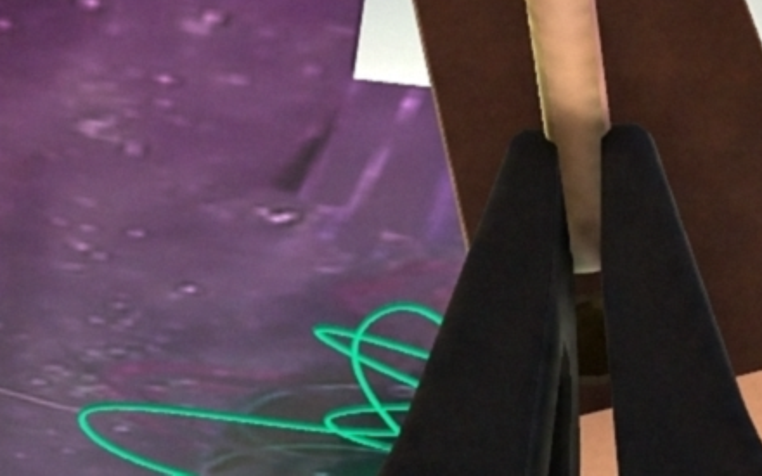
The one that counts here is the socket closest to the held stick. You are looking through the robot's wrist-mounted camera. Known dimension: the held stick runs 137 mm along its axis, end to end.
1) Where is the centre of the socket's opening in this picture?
[598, 336]

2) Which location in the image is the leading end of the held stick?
[595, 257]

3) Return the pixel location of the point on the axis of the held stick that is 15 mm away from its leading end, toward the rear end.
[580, 146]

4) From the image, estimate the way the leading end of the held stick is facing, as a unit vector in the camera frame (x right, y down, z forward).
[0.06, 0.68, 0.73]

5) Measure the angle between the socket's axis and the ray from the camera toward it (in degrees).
27

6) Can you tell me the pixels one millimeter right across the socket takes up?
11.3

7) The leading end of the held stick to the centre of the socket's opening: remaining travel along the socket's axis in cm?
1.79 cm

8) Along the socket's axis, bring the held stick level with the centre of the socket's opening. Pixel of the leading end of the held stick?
[604, 358]

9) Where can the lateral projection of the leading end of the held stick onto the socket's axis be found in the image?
[589, 233]

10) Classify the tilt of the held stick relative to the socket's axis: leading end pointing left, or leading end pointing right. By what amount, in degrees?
1 degree right

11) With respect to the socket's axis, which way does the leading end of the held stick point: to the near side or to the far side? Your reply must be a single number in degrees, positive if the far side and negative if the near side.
-3

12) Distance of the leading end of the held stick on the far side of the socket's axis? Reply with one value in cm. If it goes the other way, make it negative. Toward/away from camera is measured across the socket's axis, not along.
-0.22

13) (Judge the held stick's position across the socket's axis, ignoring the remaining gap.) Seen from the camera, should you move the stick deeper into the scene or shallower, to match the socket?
Deeper
